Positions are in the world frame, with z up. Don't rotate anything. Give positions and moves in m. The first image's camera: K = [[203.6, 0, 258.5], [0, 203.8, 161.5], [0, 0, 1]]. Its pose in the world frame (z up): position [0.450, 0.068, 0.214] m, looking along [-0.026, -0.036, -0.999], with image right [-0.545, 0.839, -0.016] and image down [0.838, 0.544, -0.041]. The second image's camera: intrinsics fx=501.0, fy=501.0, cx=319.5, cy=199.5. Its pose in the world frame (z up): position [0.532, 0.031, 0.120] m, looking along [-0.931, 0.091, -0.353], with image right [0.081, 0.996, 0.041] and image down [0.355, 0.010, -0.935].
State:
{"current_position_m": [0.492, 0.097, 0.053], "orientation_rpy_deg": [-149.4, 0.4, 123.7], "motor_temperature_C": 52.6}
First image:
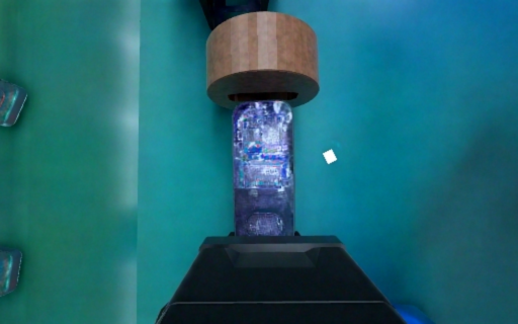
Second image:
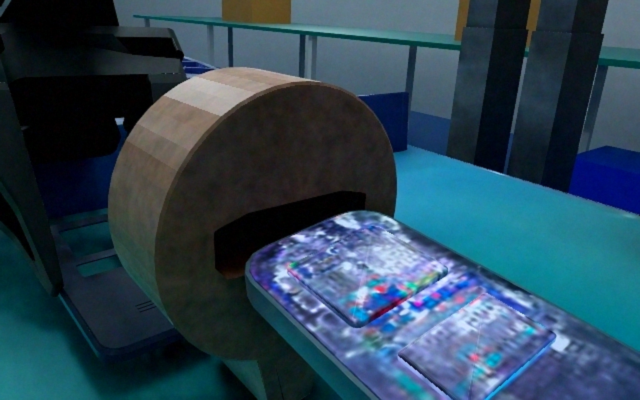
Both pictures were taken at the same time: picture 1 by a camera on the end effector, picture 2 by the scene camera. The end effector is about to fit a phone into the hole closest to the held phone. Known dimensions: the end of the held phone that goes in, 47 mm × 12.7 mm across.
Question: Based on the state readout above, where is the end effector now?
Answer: [0.492, 0.097, 0.053]
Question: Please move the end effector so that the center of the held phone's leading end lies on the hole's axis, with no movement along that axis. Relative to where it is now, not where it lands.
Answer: [0.000, 0.000, 0.002]
